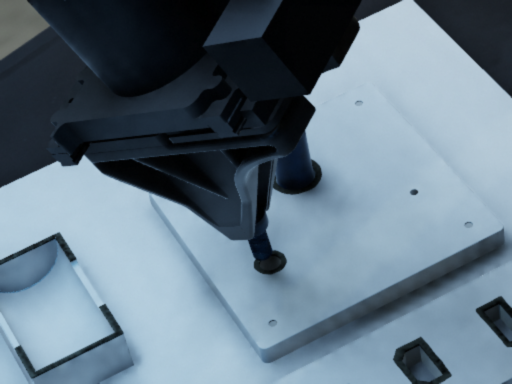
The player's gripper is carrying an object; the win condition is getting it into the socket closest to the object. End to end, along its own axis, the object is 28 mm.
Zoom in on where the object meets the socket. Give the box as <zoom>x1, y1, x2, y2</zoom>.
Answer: <zoom>210, 200, 310, 300</zoom>
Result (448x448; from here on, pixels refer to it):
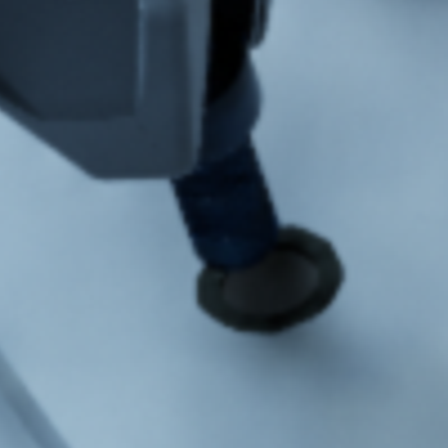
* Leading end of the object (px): (237, 237)
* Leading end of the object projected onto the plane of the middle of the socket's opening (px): (247, 283)
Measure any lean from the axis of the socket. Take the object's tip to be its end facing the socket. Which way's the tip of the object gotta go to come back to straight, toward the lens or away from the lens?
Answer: Toward
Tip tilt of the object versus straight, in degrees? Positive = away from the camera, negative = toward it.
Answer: +8°
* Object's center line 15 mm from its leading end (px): (204, 142)
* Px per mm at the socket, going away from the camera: 8.1
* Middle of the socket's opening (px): (269, 279)
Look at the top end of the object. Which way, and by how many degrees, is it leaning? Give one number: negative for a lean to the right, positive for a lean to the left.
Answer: +3°
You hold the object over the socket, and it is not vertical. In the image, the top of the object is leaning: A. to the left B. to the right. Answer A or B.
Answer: A
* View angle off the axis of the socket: 43°
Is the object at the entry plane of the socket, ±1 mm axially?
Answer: No
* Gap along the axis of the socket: 6 mm
